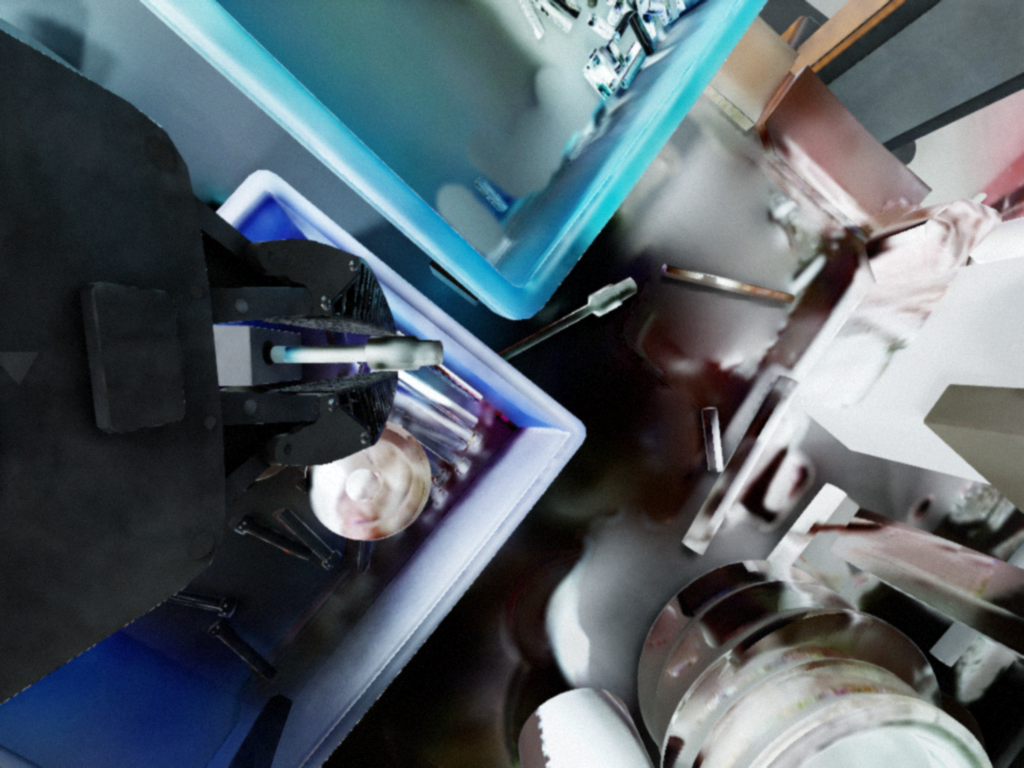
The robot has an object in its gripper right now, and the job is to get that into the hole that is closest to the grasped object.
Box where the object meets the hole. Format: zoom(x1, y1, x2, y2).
zoom(240, 300, 350, 410)
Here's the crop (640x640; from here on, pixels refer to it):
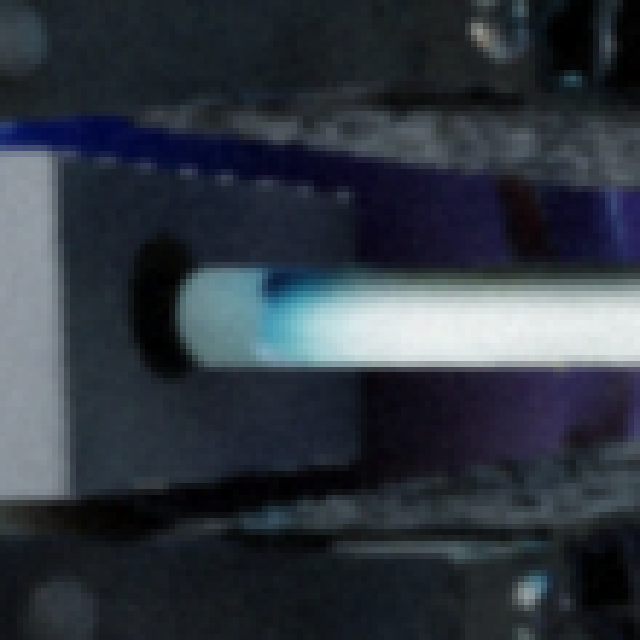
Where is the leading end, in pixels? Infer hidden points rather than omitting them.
[211, 317]
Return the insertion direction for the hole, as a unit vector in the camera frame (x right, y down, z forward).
[-0.99, 0.01, -0.12]
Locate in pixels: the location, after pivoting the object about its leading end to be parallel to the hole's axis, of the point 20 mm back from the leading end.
[444, 318]
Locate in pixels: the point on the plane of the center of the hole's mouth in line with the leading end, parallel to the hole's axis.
[183, 317]
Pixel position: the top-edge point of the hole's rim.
[164, 232]
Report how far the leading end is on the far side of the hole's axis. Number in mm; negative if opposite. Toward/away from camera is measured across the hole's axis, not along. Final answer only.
3
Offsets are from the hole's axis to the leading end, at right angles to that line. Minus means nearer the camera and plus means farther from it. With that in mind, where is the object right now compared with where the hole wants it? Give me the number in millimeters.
+3 mm
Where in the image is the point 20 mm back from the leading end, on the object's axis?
[424, 315]
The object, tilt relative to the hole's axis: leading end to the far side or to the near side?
far side
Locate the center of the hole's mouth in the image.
[168, 307]
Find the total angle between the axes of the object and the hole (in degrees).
11
